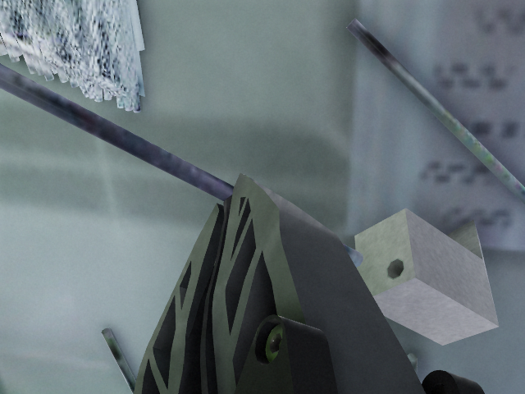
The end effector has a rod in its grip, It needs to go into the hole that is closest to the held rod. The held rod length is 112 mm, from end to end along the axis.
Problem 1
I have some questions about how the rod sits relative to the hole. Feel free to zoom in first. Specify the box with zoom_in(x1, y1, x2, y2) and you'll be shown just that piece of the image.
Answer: zoom_in(340, 220, 440, 320)
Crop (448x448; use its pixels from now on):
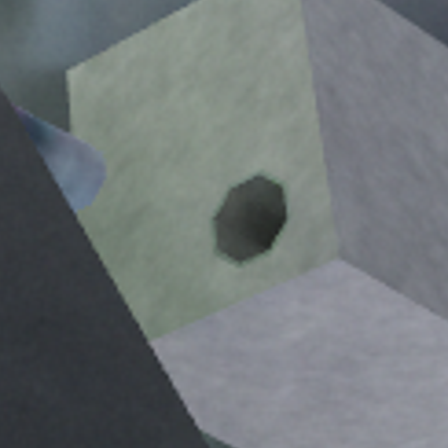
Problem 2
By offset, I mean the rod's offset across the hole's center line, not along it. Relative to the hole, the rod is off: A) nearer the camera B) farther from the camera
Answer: A
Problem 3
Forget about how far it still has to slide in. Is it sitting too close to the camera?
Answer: Yes
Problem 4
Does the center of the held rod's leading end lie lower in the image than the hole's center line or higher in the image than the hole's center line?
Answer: Lower
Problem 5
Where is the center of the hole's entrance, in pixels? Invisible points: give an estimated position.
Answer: x=250, y=218
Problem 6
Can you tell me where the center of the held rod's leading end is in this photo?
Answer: x=80, y=179
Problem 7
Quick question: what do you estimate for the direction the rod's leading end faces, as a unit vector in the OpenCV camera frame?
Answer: [0.80, 0.42, 0.43]
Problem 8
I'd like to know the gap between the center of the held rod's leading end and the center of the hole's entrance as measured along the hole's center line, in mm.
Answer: 16.6 mm
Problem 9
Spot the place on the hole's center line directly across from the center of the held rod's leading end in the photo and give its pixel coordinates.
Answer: x=85, y=122
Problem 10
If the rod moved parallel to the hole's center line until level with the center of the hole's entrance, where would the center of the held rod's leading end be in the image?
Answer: x=247, y=273
